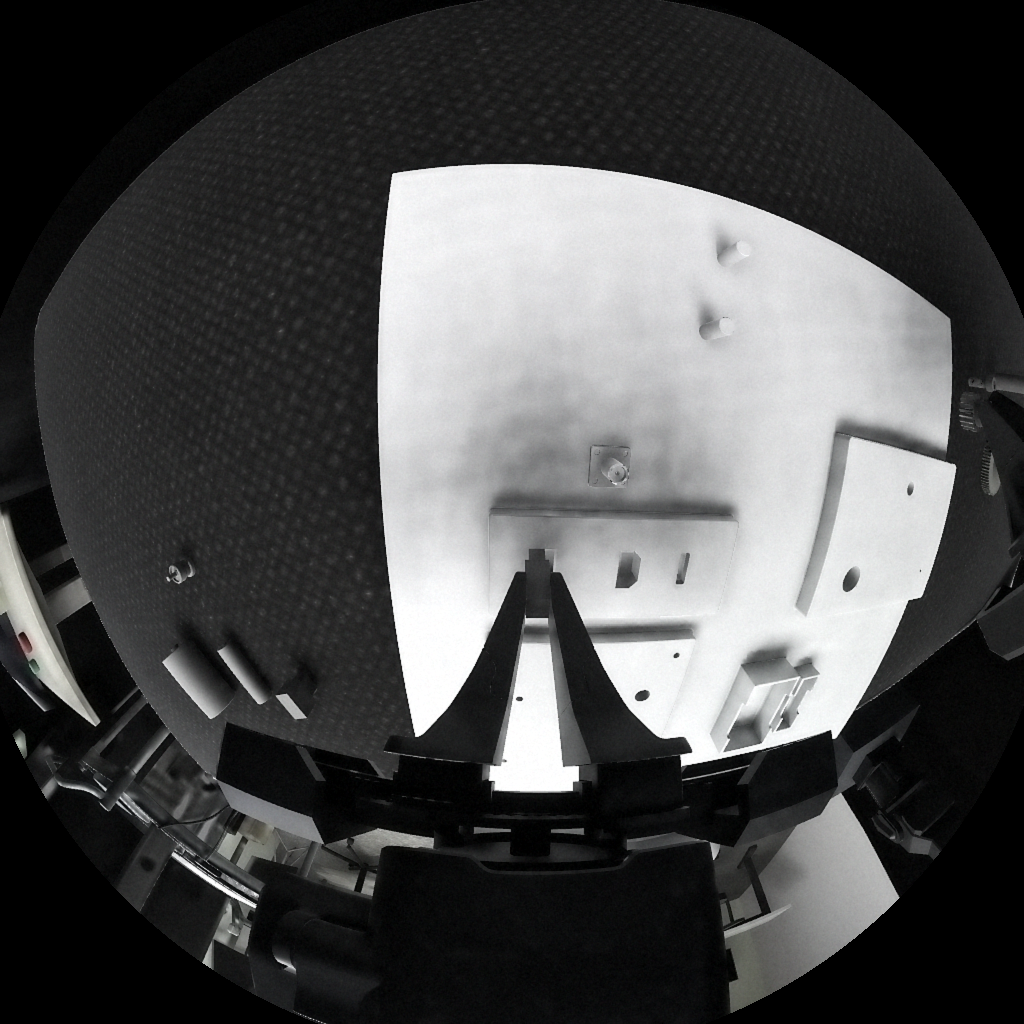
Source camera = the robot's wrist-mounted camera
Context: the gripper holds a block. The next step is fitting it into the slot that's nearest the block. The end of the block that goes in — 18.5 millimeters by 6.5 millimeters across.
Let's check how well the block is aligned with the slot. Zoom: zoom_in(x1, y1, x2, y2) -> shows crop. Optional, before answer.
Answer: zoom_in(480, 520, 590, 630)
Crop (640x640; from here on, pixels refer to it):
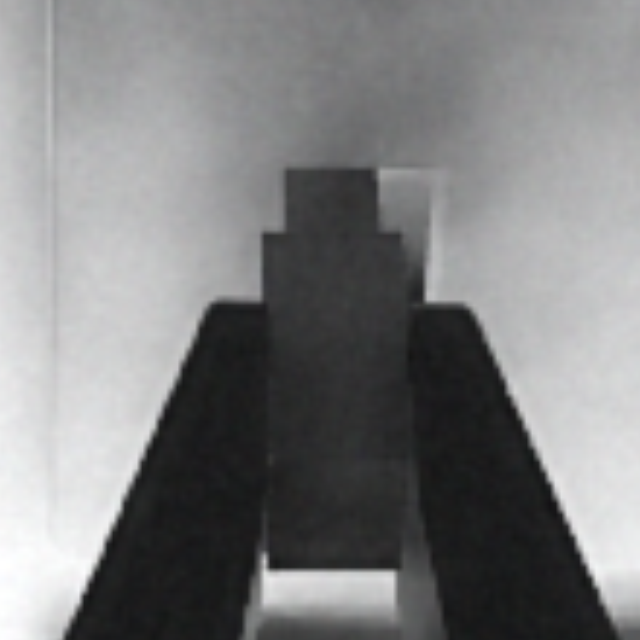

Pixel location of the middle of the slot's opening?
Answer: (390, 288)

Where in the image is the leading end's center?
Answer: (329, 272)

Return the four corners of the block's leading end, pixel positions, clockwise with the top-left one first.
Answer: (283, 168), (376, 167), (372, 370), (284, 371)

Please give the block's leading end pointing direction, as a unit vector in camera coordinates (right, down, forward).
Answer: [0.03, -0.48, 0.88]

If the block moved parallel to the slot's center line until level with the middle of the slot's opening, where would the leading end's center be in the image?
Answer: (326, 240)

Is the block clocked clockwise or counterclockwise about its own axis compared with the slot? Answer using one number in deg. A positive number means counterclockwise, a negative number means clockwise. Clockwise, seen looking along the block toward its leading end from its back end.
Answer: 3

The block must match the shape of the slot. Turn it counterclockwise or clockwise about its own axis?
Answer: Clockwise

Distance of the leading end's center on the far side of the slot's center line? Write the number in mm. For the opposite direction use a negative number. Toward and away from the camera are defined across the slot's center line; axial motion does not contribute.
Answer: -4.6

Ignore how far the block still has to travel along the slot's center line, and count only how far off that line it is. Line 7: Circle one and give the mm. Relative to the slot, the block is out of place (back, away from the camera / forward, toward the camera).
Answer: Forward, toward the camera, 4.6 mm

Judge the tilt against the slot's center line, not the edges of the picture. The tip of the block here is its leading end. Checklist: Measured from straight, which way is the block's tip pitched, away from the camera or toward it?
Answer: The tip is pitched 12° toward the camera.

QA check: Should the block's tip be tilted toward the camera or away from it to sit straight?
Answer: The tip should be tilted 12° away from the camera.

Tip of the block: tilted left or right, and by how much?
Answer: Right by 2°

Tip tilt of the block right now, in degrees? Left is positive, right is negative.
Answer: -2°
